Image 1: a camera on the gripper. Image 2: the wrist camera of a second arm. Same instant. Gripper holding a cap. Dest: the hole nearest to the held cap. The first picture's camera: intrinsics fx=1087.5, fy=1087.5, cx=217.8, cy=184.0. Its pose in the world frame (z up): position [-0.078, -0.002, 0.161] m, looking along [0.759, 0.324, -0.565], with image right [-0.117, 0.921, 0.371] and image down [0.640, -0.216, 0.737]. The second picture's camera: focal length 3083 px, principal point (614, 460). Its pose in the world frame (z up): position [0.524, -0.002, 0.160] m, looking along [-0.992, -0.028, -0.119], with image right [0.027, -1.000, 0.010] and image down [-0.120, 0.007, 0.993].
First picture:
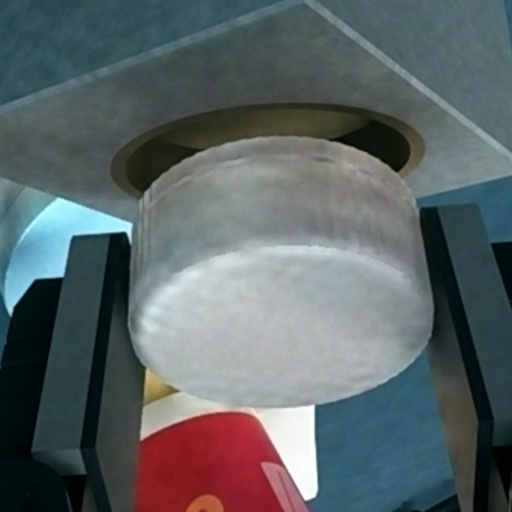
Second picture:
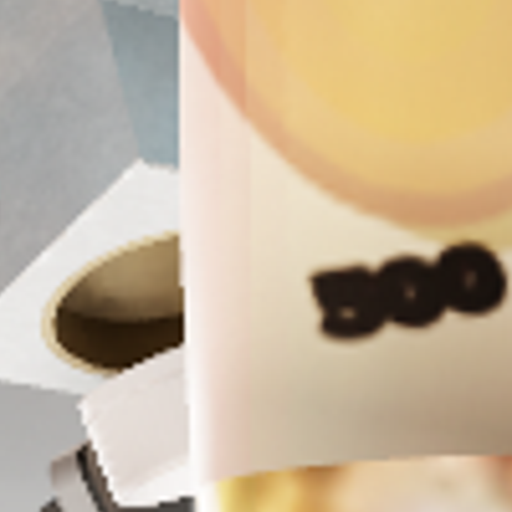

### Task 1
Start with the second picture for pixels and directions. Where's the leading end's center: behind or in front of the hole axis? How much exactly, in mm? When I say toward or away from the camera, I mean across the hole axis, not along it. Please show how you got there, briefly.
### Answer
The second picture: leading end at (195, 364), hole at (177, 304)
The first picture: leading end at (274, 231), hole at (267, 166)
Let g be the gap along the axis, d the offset away from the second picture's camera, and s the offset to the right in the second picture
s ≈ 0.3 mm
In the second picture it looks 9.9 mm out along the axis: 0.86 g + 0.52 d = 9.9
In the first picture it looks 8.8 mm out along the axis: 0.94 g - 0.33 d - 0.1 s = 8.8
Solving: g = 10.2 mm, d = 2.2 mm
So: 2.2 mm behind
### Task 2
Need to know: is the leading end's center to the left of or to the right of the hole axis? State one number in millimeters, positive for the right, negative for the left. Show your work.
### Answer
Leading end at (195, 364), hole at (177, 304)
Gap along the axis ≈ 10.2 mm
Pushed straight in, it lands at (181, 311)
Its miss has a component of 2.0 px to the right
Scale that way ≈ 6.28 px/mm
Offset = 2.0 / 6.28 = 0.3 mm
So: 0.3
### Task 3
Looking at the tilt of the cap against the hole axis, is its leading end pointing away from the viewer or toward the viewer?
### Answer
toward
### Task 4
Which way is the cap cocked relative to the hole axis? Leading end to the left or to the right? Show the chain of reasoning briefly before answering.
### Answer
Leading end at (195, 364)
10 mm back along its center line: (217, 422)
If it were straight, that would be at (209, 417)
The difference has a component of 6.7 px to the right
At about 6.36 px/mm, that's 6.7 / 6.36 = 1.1 mm
Its rear end leans asin(1.1 / 10) = 6° that way, so its leading end points to the left
So: left
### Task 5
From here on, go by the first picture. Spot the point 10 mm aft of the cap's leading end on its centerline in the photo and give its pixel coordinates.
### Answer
(278, 292)
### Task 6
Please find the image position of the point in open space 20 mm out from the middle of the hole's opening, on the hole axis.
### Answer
(277, 305)
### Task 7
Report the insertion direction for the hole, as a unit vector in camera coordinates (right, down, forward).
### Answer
[-0.05, -0.94, 0.34]
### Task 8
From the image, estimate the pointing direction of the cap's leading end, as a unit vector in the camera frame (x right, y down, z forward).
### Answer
[-0.02, -0.77, 0.64]
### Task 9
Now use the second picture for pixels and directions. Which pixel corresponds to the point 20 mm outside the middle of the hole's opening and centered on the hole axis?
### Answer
(205, 410)
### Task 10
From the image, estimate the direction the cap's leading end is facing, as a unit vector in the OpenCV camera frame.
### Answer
[-0.36, -0.93, 0.10]
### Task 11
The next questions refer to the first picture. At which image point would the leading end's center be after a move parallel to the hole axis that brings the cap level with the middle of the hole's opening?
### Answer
(269, 160)
